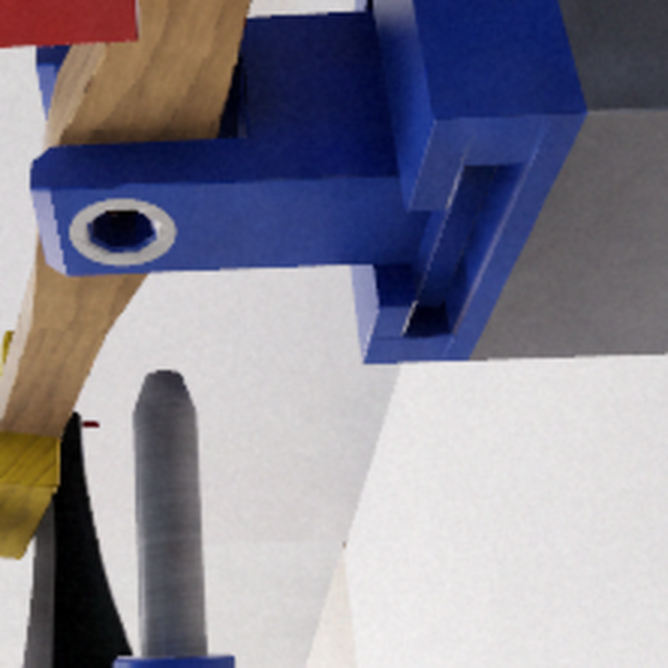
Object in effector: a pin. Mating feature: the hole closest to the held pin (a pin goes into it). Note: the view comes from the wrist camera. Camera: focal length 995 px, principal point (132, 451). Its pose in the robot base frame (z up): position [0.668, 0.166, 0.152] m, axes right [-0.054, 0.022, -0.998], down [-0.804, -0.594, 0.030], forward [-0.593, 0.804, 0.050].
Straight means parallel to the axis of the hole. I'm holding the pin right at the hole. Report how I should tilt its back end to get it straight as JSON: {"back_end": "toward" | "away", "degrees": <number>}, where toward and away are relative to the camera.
{"back_end": "toward", "degrees": 15}
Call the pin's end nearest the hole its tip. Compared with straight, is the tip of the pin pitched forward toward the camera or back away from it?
The tip is pitched forward toward the camera.
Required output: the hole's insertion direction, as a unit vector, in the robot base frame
[0.48, 0.88, 0.01]
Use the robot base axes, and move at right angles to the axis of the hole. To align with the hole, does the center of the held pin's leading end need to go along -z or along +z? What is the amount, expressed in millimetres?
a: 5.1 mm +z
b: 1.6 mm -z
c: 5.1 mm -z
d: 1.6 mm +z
a
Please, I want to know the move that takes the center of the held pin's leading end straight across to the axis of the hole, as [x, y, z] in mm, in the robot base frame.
[-5.5, 2.9, 5.1]
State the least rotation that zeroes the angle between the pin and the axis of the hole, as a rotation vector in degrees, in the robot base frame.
[0, 0, 15]
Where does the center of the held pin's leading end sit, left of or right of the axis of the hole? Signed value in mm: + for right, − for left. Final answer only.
4.9
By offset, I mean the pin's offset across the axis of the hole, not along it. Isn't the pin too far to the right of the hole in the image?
Yes
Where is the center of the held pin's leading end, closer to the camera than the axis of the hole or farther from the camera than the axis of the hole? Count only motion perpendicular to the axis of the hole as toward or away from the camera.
closer
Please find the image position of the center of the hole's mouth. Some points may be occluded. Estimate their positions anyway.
(122, 233)
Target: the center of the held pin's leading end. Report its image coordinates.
(163, 373)
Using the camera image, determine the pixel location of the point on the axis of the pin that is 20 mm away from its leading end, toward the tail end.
(169, 535)
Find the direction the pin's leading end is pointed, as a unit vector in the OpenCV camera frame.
[-0.03, -0.98, 0.17]
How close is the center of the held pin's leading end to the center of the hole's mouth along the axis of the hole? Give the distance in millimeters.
26.5 mm
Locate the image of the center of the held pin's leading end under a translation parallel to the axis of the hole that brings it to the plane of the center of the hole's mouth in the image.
(157, 202)
